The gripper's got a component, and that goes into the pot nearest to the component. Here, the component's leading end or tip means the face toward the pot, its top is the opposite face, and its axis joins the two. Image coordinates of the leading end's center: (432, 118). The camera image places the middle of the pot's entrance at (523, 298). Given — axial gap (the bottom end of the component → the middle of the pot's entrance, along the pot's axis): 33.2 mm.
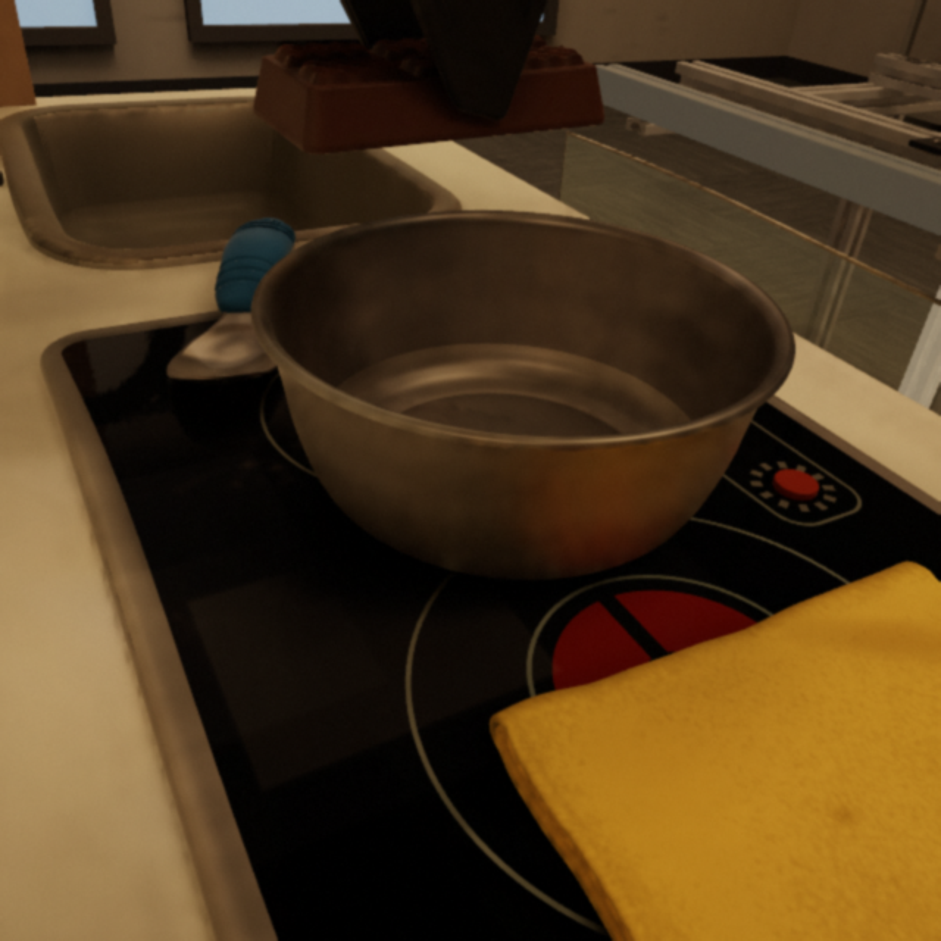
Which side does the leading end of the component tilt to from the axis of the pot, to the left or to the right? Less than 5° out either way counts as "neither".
neither

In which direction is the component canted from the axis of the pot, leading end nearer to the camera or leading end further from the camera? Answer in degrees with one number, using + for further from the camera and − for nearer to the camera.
+1

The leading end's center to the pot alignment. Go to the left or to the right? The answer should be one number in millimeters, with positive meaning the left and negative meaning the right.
-23

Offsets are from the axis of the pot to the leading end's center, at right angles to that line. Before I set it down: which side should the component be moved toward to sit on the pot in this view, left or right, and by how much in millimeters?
Right, 23 millimeters

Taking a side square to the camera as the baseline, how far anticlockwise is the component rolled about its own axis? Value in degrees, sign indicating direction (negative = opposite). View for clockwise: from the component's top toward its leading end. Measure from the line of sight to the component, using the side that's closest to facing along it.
+28

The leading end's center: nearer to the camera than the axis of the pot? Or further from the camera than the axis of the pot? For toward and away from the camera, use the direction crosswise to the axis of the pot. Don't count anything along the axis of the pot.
further

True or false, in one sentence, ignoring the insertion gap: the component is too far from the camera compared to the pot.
True, it is too far from the camera.

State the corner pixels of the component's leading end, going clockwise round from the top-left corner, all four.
(249, 111), (526, 89), (609, 124), (308, 156)

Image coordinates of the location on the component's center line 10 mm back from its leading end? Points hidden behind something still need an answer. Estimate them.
(433, 69)

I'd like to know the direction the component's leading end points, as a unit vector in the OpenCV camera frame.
[-0.05, 0.81, 0.58]

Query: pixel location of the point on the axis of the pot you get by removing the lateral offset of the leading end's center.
(540, 146)

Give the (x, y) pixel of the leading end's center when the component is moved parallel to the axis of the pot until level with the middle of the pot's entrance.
(427, 262)

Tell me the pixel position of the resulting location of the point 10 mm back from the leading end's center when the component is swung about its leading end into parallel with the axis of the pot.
(434, 69)
